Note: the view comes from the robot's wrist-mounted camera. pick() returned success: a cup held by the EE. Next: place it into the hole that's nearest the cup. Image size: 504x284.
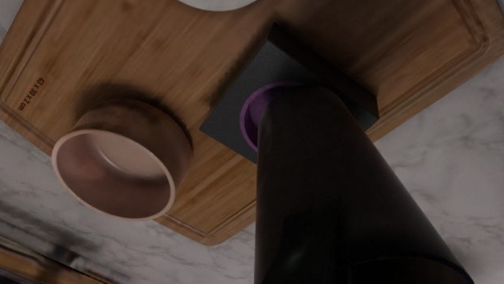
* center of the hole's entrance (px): (288, 125)
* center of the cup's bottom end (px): (303, 126)
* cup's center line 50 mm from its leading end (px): (314, 162)
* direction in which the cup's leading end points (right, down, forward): [-0.14, -0.44, 0.88]
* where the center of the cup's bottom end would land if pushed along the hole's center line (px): (304, 118)
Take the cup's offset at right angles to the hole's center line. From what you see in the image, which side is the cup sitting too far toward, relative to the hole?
The right
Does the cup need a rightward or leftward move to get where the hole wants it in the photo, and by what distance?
Leftward, 11.8 mm
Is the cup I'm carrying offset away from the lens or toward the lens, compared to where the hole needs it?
It's offset toward the lens.
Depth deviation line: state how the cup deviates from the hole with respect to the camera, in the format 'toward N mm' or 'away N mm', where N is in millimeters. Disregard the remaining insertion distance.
toward 9.1 mm
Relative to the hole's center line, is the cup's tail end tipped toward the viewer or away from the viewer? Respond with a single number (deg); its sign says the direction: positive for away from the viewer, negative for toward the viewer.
-9
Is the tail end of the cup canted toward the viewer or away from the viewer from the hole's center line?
toward
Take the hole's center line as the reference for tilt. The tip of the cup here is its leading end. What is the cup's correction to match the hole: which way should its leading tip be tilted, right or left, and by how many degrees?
Right, 12 degrees
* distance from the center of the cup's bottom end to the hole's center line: 14.9 mm
